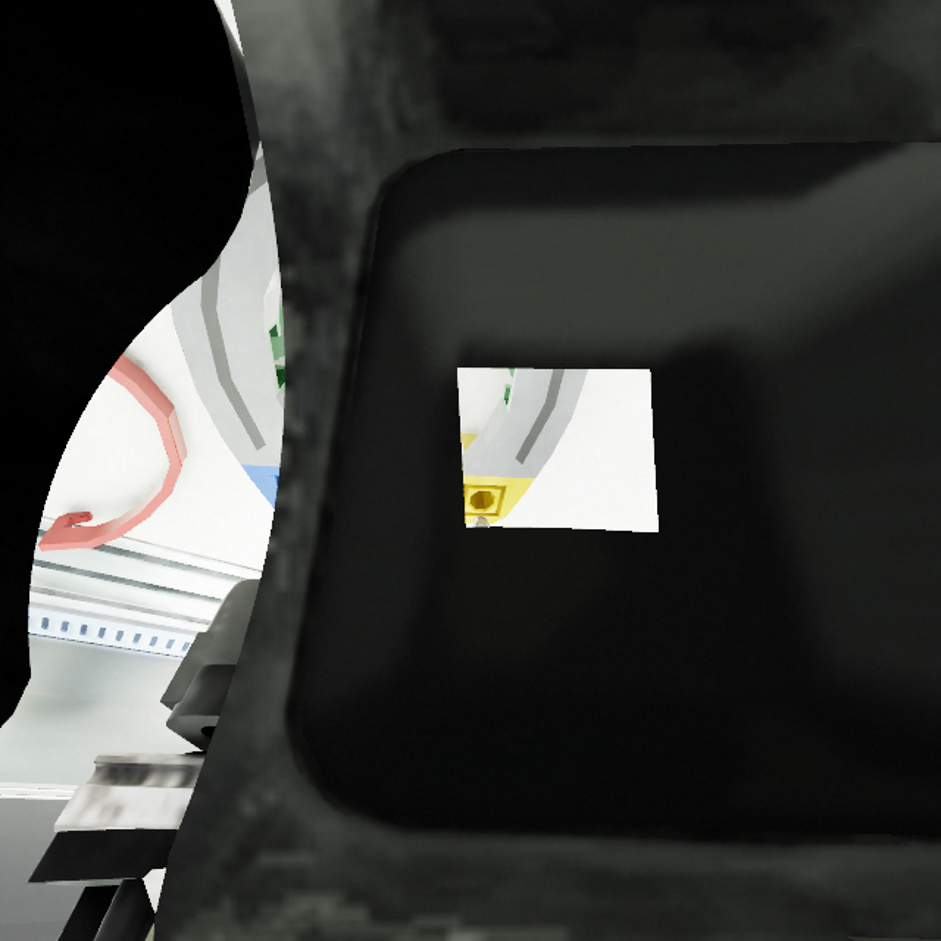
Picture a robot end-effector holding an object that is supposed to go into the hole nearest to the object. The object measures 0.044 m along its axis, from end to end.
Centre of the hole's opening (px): (482,501)
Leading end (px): (480,519)
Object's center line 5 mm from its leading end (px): (480,525)
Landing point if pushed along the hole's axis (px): (478,509)
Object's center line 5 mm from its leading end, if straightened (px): (481,527)

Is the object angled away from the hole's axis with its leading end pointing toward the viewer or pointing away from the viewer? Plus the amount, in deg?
Hard to tell from this view: probably between 1° toward and 34° away. A closer look or another angle would help.

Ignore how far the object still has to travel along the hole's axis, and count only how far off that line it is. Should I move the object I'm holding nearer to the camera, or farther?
I should move it nearer.
